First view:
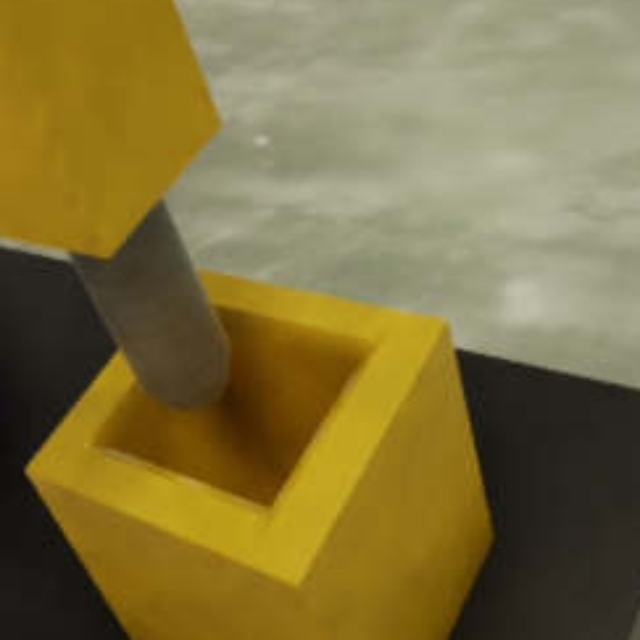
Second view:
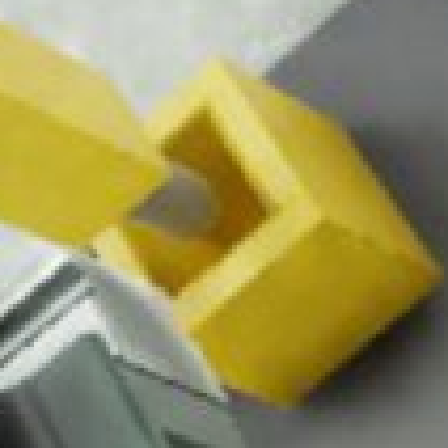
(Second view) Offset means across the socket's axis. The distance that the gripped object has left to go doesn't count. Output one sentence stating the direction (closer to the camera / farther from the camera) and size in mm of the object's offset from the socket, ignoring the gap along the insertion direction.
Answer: The object is 3 mm closer to the camera.
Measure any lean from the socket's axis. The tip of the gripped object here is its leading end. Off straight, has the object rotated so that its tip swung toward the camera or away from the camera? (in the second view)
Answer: Away from the camera
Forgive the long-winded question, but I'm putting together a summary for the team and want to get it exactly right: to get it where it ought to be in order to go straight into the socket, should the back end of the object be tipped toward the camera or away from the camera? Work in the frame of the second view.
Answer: Away
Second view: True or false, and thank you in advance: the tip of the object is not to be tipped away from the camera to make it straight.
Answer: True
